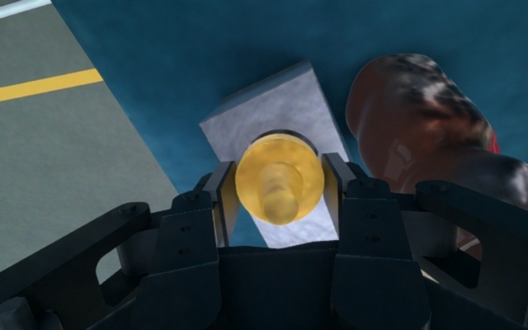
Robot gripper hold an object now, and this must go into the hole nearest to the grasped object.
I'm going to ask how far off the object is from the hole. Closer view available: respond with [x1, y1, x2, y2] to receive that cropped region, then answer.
[170, 100, 350, 280]
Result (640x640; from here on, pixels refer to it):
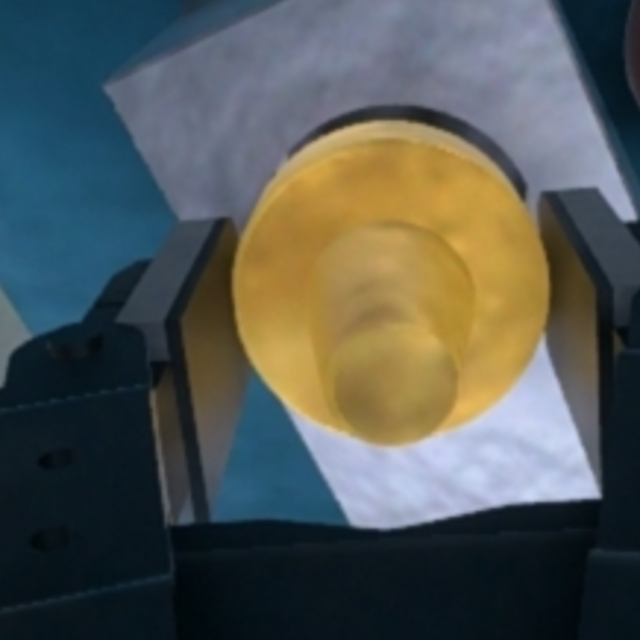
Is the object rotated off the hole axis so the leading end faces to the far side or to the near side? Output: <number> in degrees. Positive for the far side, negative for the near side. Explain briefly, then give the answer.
If it were straight, the object would be seen about 24° from end-on
It's seen about 16° from end-on
Its rear end leans 24 - 16 = 8° to the near side, so its leading end points to the far side
Final answer: +8
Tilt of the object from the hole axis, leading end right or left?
left
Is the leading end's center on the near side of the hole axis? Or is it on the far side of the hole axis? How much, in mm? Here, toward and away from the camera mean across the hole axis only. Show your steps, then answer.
Leading end at (389, 260), hole at (396, 239)
Gap along the axis ≈ 7.7 mm
Pushed straight in, it lands at (392, 238)
Its miss has a component of 0.4 px to the near side
Scale that way ≈ 6.46 px/mm
Offset = 0.4 / 6.46 = 0.1 mm
Final answer: 0.1 mm to the near side
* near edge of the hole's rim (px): (417, 106)
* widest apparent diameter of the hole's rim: 279 px
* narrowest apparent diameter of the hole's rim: 255 px
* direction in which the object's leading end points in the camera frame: [0.04, -0.25, 0.97]
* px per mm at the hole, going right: 7.0
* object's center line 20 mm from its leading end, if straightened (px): (378, 328)
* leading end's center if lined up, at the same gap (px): (393, 261)
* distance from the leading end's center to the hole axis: 0.6 mm
